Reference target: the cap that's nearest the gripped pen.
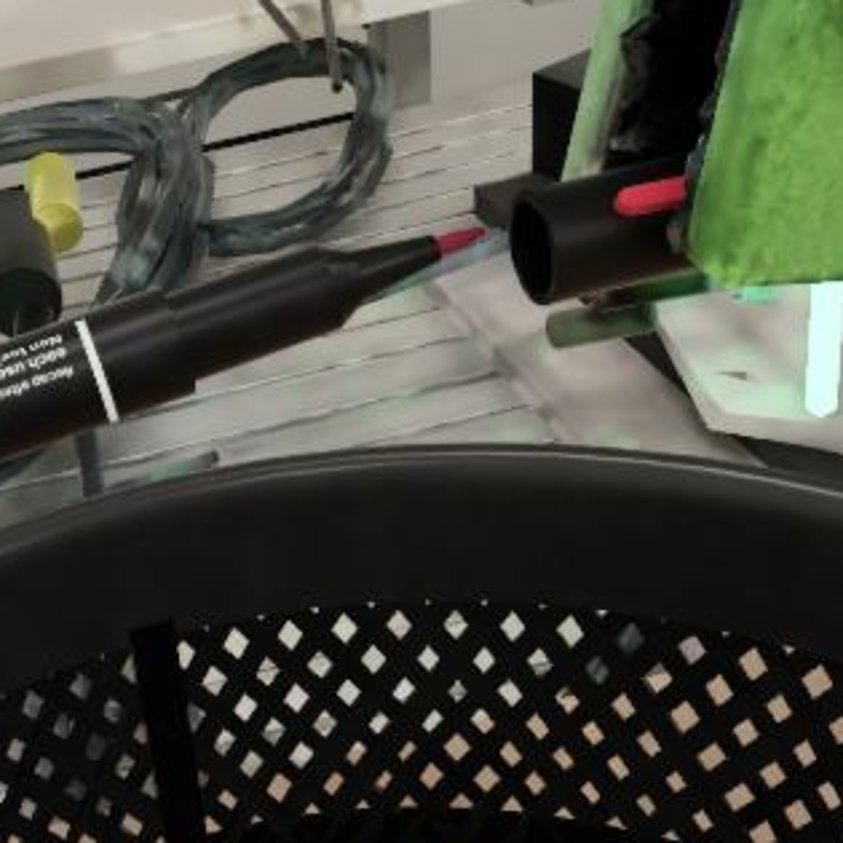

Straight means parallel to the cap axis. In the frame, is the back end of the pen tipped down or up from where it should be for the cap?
down

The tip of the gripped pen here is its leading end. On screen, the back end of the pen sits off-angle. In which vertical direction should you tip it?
Up

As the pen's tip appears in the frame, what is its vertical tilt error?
Tip tilted up

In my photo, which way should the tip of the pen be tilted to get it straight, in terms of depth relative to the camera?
Away from the camera

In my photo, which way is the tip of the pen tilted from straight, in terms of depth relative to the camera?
Toward the camera

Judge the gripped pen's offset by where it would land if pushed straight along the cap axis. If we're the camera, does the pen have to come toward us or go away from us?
toward us

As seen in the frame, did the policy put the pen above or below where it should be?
Above

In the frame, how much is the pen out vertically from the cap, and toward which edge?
2.7 mm, toward the top edge

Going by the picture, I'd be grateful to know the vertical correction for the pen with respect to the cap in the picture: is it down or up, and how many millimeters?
Down, 2.7 mm
